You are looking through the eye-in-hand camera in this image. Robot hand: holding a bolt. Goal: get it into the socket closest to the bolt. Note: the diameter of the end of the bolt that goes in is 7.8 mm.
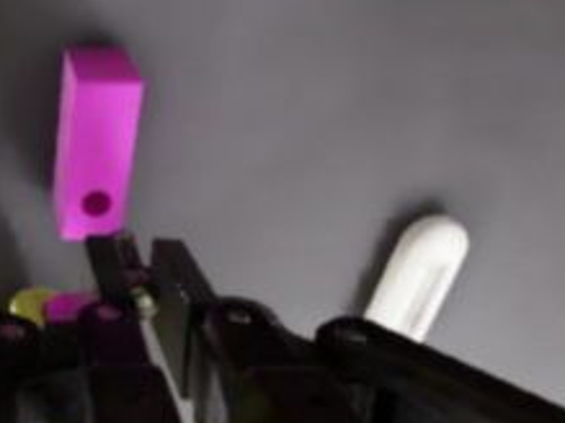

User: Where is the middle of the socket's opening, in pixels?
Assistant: (96, 203)
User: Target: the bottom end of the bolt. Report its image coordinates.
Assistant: (119, 240)
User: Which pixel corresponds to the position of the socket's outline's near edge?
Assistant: (92, 191)
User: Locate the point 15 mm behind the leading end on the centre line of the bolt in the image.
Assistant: (130, 278)
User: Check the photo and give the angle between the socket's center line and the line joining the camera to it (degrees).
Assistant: 36°
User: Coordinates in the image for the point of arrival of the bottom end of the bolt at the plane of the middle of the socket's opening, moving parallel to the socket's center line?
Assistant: (115, 225)
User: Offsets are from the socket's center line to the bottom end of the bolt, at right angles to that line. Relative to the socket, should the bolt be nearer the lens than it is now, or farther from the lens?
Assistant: Nearer
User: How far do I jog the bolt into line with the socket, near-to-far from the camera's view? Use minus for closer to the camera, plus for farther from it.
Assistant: -9.1 mm
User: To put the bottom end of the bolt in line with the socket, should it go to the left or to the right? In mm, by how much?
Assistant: Left, 3.1 mm
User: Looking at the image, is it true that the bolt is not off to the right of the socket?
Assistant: No
